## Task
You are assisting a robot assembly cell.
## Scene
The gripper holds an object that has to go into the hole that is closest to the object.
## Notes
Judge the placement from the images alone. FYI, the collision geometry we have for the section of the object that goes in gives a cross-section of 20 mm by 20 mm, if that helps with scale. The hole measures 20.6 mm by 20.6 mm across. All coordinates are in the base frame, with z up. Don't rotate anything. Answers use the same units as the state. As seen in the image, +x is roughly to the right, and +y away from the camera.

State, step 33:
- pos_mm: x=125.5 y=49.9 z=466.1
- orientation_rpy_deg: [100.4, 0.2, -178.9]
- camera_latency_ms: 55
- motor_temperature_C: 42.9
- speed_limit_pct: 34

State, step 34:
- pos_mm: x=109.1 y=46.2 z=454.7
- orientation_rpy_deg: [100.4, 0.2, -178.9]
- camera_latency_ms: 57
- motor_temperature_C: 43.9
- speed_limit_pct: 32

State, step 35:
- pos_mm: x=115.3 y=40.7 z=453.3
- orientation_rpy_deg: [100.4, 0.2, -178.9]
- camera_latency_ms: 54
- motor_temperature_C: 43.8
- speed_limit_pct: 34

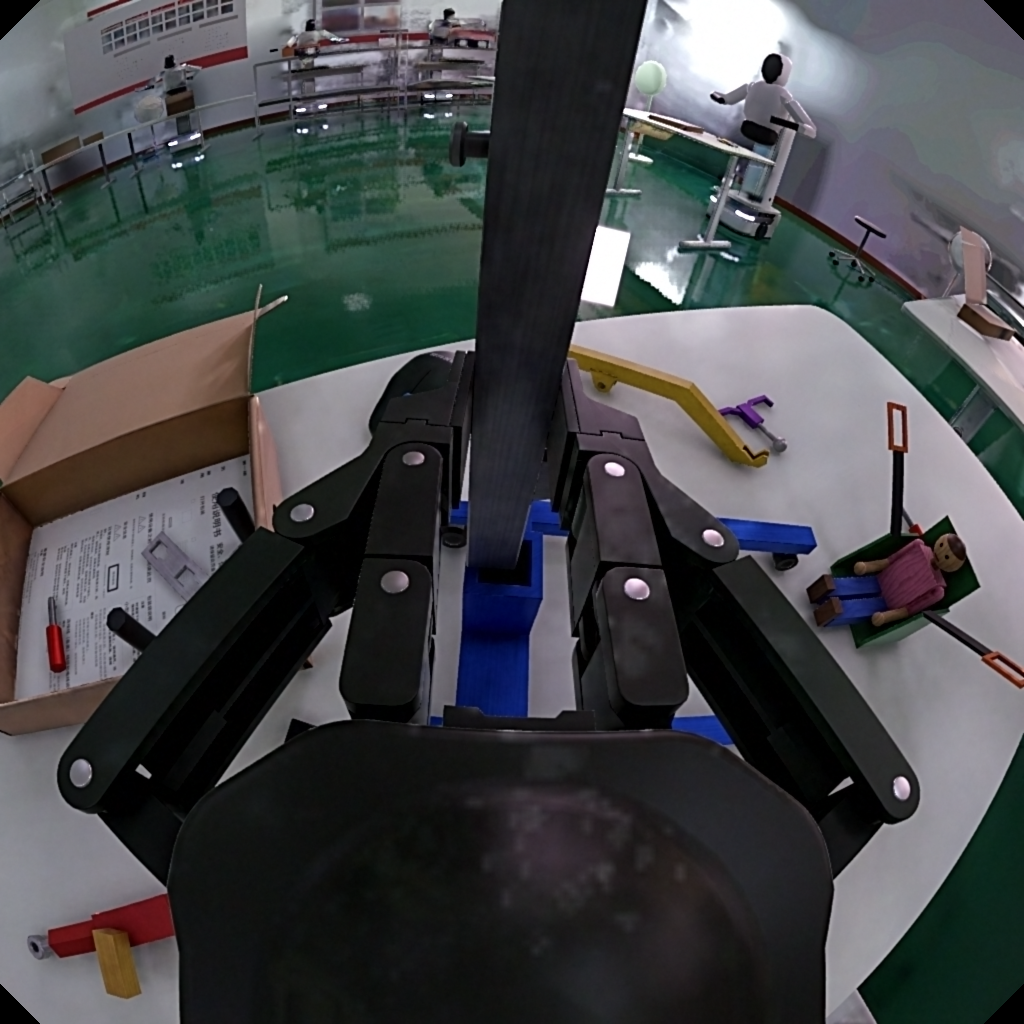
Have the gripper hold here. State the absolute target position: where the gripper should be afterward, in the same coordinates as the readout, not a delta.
x=115.3 y=40.7 z=453.3
